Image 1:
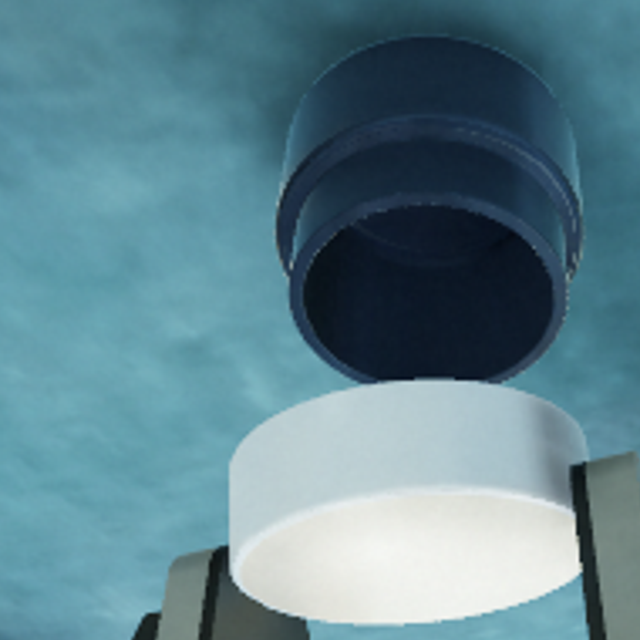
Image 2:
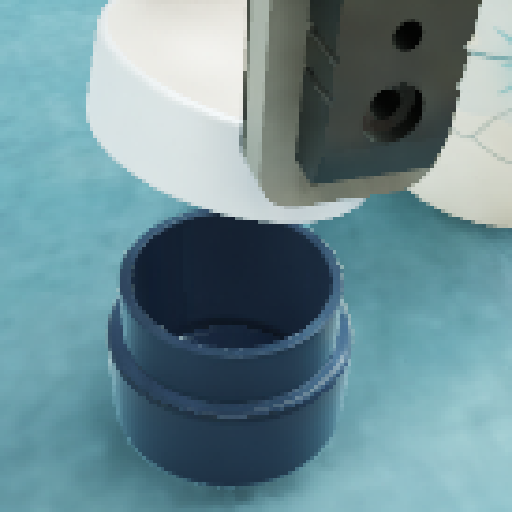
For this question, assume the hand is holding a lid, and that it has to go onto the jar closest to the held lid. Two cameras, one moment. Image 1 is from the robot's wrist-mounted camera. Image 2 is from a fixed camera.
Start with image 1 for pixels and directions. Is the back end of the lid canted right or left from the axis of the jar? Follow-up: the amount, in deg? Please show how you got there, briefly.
Leading end at [410, 468]
10 mm back along its center line: [417, 550]
If it were straight, that would be at [407, 541]
The difference has a component of 9.2 px right
At about 9.23 px/mm, that's 9.2 / 9.23 = 1.0 mm
Its back end leans asin(1.0 / 10) = 6° that way, so its leading end points left
Answer: 6° right
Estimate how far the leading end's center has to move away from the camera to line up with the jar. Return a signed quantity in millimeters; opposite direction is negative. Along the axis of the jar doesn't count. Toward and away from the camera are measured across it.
0.0
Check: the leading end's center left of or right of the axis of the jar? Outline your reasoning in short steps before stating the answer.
Leading end at [410, 468], jar at [428, 305]
Gap along the axis ≈ 26.6 mm
Pushed straight on, it lands at [415, 304]
Its miss has a component of 13.5 px left
Scale that way ≈ 7.78 px/mm
Offset = 13.5 / 7.78 = 1.7 mm
Answer: Left
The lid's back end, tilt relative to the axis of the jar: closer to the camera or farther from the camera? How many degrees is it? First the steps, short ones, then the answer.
If it were straight, the lid would be seen about 52° from end-on
It's seen about 65° from end-on
Its back end leans 65 - 52 = 13° farther from the camera, so its leading end points closer to the camera
Answer: 13° farther
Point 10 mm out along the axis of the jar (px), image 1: [427, 361]
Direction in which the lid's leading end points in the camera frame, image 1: [-0.10, -0.89, 0.44]
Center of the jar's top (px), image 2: [232, 275]
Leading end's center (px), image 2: [234, 137]
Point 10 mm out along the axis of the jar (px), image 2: [233, 225]
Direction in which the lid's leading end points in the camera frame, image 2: [-0.27, 0.71, 0.65]
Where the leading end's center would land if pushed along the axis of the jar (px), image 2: [231, 282]
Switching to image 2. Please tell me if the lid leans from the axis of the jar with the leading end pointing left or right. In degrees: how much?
13° left
